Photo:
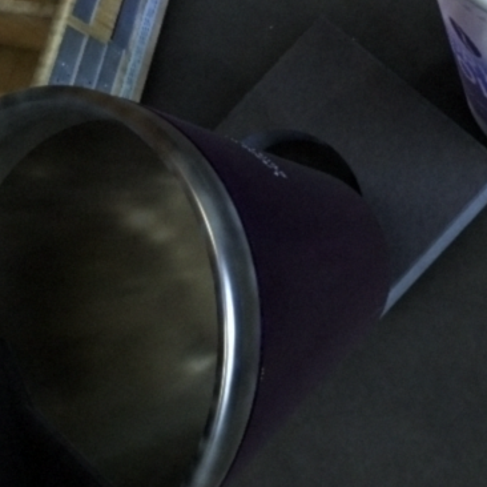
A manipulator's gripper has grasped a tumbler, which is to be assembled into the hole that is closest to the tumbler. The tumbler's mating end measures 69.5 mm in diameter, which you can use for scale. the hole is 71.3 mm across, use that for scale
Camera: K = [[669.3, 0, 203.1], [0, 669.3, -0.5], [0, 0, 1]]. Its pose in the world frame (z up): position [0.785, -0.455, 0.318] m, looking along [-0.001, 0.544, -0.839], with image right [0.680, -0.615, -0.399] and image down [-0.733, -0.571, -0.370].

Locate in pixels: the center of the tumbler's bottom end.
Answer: (302, 260)

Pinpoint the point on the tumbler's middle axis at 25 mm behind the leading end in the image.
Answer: (279, 264)

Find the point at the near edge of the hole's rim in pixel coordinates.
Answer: (363, 234)

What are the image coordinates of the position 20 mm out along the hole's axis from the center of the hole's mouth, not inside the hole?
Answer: (263, 208)

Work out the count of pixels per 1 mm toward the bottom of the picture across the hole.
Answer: 2.5

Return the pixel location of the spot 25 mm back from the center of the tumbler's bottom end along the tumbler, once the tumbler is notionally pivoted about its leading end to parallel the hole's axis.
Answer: (282, 256)

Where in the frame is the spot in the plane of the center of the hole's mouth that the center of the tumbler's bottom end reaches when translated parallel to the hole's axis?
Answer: (313, 261)

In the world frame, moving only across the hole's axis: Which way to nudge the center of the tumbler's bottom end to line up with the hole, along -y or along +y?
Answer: +y

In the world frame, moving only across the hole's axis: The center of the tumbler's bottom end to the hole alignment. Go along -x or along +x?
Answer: +x

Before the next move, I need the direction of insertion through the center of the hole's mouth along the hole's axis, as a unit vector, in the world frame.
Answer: [0.00, 0.00, -1.00]

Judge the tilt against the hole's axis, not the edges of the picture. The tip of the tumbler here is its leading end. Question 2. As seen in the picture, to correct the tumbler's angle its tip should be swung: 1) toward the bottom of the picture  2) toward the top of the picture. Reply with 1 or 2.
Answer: 1

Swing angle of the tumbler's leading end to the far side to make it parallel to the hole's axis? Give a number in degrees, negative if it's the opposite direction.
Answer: 1

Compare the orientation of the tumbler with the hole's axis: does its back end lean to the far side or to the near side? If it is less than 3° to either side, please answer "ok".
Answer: ok

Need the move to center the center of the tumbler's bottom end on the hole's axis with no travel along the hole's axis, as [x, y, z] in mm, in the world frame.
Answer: [2.7, 22.9, 0.0]

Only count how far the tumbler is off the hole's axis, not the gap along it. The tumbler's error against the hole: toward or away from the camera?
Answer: Toward

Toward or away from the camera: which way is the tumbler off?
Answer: Toward the camera
